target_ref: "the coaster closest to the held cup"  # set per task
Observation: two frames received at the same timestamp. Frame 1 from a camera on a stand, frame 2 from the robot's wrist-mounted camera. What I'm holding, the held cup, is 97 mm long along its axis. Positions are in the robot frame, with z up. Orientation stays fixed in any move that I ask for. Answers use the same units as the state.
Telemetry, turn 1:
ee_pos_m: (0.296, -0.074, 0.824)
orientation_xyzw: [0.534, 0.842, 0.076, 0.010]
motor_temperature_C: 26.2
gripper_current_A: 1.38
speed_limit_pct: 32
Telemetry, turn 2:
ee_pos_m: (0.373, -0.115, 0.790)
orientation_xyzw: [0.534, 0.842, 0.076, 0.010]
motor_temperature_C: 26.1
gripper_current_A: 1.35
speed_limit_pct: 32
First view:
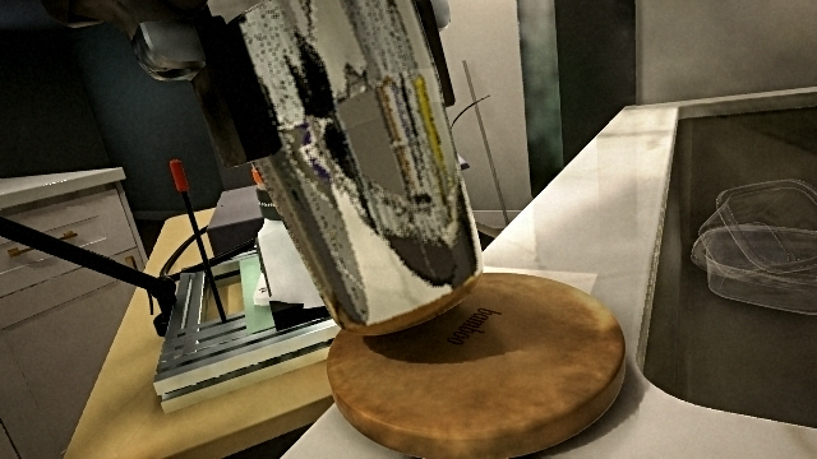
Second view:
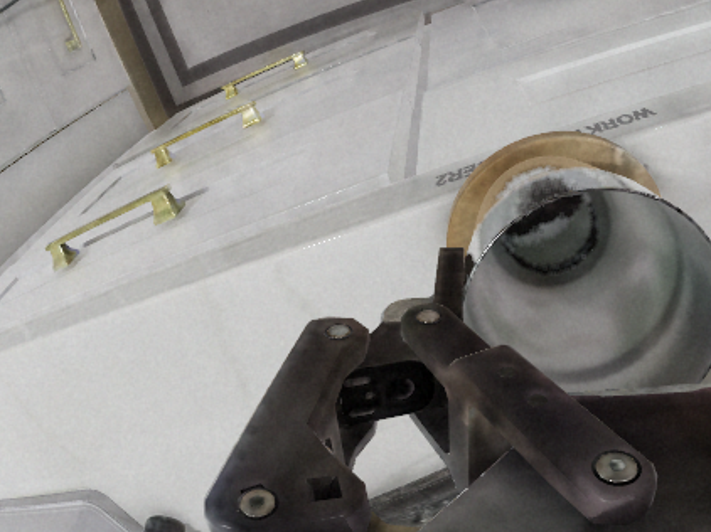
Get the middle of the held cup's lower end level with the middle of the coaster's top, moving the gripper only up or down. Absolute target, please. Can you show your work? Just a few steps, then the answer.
Now at (0.373, -0.115, 0.790)
Move by (0.000, 0.000, -0.008)
x: 0.373 + 0.000 = 0.373
y: -0.115 + 0.000 = -0.115
z: 0.790 - 0.008 = 0.782
Answer: (0.373, -0.115, 0.782)
